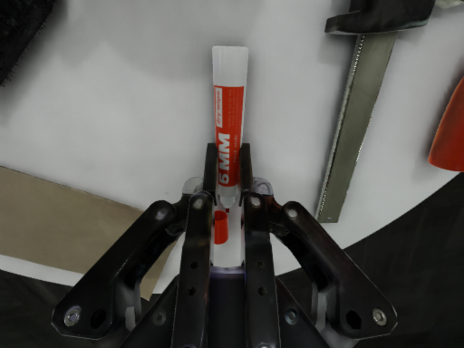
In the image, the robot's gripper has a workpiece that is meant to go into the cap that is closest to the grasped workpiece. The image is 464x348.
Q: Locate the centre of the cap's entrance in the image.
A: (218, 215)
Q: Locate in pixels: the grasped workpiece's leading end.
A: (227, 211)
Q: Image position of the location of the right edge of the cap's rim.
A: (225, 215)
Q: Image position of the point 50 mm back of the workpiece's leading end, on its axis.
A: (228, 157)
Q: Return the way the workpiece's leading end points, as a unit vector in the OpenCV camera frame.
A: [-0.03, 0.84, 0.54]
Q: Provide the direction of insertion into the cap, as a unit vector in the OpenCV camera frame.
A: [-0.04, 0.89, 0.46]
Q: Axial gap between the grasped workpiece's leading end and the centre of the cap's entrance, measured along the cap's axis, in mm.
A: 3 mm
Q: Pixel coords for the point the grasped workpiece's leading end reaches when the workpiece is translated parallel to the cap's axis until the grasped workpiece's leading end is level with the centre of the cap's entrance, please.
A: (227, 214)
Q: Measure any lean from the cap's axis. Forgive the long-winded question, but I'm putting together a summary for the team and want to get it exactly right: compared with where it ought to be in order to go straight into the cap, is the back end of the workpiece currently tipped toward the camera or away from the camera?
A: Toward
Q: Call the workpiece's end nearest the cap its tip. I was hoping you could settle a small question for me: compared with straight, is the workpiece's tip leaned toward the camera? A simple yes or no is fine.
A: No
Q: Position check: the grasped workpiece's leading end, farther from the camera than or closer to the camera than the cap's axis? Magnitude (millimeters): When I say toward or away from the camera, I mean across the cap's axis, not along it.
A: farther, 1 mm
